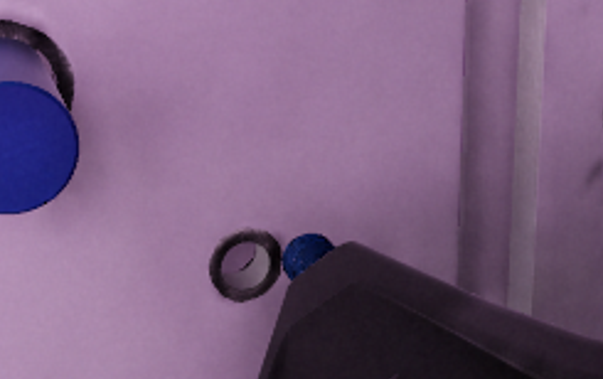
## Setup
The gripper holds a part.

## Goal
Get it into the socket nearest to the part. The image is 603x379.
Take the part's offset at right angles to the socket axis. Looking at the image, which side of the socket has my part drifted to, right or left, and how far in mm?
Right, 3.2 mm

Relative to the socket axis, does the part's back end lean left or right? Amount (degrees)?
Unclear from this view: probably between 18 degrees left and 12 degrees right. A closer look or another angle would help.

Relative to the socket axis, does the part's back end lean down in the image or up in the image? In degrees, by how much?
Unclear from this view: somewhere between 10 degrees up and 20 degrees down. A closer look or another angle would help.

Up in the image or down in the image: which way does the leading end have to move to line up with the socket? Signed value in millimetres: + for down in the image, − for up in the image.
9.0

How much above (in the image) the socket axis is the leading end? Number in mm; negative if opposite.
9.0

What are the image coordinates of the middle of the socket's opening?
(246, 266)

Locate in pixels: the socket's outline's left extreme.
(220, 269)

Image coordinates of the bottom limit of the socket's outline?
(246, 291)

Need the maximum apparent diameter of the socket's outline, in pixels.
52 px

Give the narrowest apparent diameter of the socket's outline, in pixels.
47 px

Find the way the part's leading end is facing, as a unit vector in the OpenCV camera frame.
[-0.29, -0.23, 0.93]

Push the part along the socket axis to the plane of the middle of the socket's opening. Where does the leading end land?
(264, 213)
